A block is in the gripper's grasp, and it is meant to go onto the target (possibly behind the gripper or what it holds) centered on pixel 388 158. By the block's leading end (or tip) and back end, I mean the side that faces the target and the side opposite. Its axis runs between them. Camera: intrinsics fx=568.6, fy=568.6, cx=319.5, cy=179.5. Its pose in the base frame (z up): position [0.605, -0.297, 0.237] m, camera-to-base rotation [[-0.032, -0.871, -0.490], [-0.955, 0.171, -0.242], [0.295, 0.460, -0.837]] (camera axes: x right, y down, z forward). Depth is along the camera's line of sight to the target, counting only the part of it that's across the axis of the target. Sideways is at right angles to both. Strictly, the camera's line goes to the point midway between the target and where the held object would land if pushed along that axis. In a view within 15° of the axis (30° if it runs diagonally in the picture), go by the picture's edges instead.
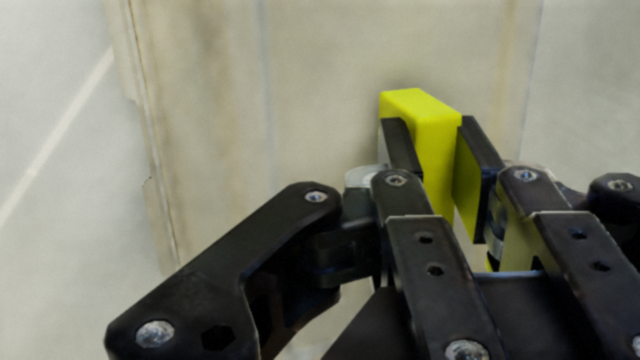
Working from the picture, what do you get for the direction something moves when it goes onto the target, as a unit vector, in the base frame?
[0.00, 0.00, -1.00]
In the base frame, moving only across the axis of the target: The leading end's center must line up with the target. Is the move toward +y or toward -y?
+y
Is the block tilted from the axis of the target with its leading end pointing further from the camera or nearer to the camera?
Further
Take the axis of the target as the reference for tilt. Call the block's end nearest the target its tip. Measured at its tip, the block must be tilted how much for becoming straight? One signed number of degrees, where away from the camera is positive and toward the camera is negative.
-4°
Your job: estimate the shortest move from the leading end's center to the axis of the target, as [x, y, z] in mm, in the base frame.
[3.0, 0.7, 0.0]
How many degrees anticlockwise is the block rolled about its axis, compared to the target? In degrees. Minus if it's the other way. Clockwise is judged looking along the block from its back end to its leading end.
-1
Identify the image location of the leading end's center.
(395,172)
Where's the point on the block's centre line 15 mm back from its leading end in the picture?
(414,190)
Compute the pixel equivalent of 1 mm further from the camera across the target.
2.4
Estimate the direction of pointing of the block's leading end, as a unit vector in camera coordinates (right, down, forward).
[-0.28, -0.40, 0.87]
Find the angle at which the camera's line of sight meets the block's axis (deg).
34
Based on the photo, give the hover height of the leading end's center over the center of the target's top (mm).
5.3
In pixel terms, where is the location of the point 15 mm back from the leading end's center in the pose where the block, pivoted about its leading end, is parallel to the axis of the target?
(415,193)
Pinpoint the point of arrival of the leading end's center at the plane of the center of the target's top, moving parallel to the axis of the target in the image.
(389,165)
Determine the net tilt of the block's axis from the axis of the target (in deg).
4
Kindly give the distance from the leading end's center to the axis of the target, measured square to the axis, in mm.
3.1
